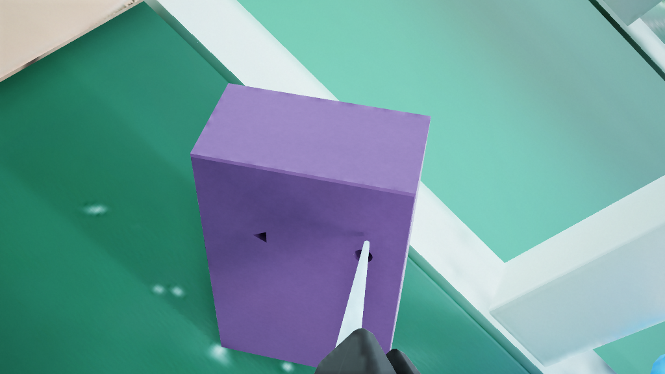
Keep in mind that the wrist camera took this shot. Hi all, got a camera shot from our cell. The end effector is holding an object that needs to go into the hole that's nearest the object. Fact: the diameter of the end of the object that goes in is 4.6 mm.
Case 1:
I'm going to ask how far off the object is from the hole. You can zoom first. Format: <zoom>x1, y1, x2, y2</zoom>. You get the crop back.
<zoom>300, 184, 490, 374</zoom>
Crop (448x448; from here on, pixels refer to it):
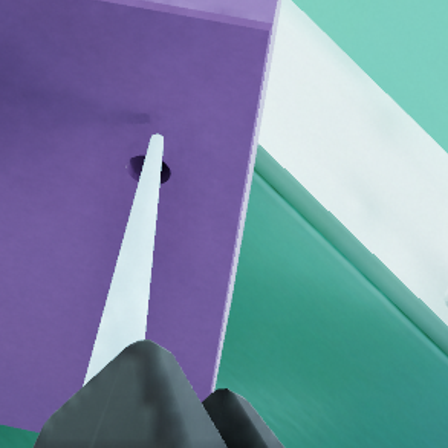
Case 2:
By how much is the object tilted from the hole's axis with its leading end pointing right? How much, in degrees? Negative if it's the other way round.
-3
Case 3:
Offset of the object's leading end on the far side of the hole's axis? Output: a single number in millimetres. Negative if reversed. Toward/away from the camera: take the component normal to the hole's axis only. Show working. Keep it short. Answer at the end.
Leading end at (157, 138), hole at (148, 170)
Gap along the axis ≈ 3.0 mm
Pushed straight in, it lands at (162, 118)
Its miss has a component of 53.7 px closer to the camera
Scale that way ≈ 5.68 px/mm
Offset = 53.7 / 5.68 = 9.5 mm
So: -9.5
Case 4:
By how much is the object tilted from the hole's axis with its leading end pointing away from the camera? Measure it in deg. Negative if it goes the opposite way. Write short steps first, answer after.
If it were straight, the object would be seen about 50° from end-on
It's seen about 47° from end-on
Its tail end leans 50 - 47 = 3° closer to the camera, so its leading end points farther from the camera
So: 3
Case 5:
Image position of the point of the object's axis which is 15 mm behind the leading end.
(138, 244)
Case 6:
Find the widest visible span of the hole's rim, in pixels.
46
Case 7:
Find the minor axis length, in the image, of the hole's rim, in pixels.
28
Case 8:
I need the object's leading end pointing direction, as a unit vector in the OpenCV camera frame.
[0.17, -0.66, 0.73]
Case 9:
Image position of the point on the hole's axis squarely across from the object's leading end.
(143, 190)
